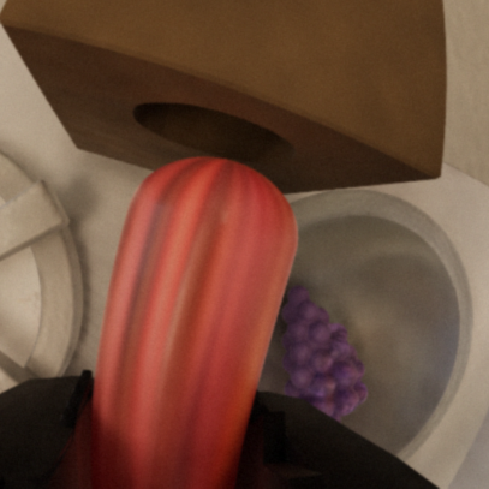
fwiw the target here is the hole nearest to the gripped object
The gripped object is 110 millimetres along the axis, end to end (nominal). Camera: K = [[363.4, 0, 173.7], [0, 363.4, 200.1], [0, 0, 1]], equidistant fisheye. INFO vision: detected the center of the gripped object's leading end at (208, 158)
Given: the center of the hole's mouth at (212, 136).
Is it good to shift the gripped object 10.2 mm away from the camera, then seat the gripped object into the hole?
Not yet. Tilt the gripped object's back end 13 degrees left, pivoting on its leading end. Then make that move, and guide it straight in.

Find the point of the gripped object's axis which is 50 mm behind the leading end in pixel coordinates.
(189, 450)

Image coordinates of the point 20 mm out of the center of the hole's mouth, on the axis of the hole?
(183, 241)

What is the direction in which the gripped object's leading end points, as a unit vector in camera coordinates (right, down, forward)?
[0.05, -1.00, 0.05]

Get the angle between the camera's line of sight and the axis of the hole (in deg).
75 degrees

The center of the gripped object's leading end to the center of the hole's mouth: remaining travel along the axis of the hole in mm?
6.3 mm

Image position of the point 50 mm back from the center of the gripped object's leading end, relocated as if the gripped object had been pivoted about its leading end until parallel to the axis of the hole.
(125, 444)

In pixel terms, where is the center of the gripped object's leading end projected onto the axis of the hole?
(204, 169)

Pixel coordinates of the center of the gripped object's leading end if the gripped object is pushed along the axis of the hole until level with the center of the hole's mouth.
(219, 120)
